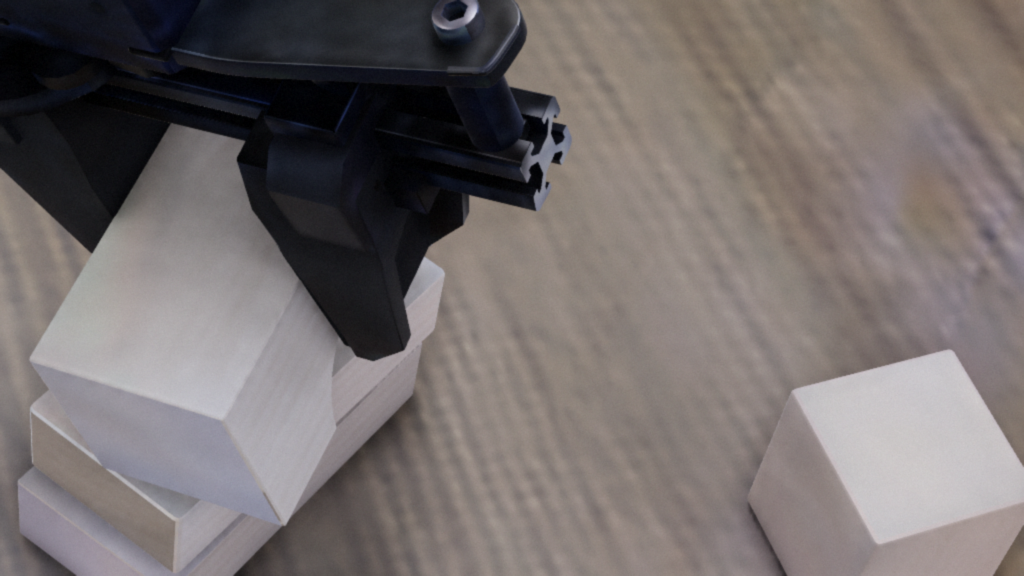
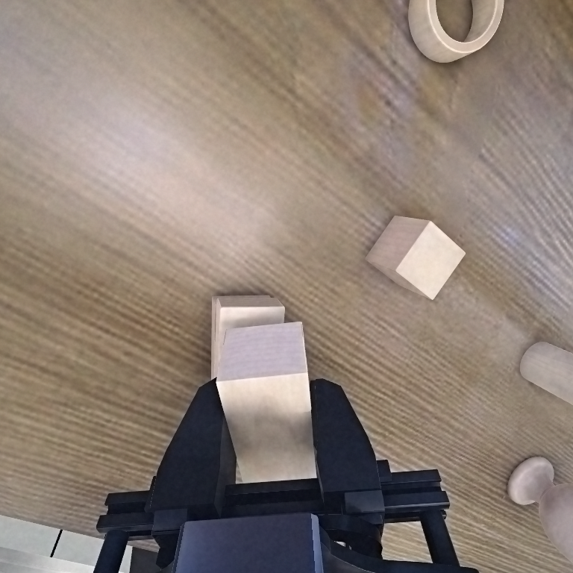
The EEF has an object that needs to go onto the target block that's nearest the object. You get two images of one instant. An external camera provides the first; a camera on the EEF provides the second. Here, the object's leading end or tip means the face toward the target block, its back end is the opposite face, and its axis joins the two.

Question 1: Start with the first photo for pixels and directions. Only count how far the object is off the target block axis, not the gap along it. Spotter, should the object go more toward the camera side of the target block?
No
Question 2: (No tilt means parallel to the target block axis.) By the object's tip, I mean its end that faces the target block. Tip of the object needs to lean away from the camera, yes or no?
No
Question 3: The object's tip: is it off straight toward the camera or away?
Away, by 5.3°.
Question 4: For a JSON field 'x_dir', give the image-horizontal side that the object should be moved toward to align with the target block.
left
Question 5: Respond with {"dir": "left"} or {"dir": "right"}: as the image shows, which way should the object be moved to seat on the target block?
{"dir": "left"}
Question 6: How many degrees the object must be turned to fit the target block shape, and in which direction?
12.9° clockwise
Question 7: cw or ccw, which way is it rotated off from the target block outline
ccw
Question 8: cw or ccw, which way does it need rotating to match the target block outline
cw
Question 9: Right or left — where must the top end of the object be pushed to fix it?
It must be pushed to the right.
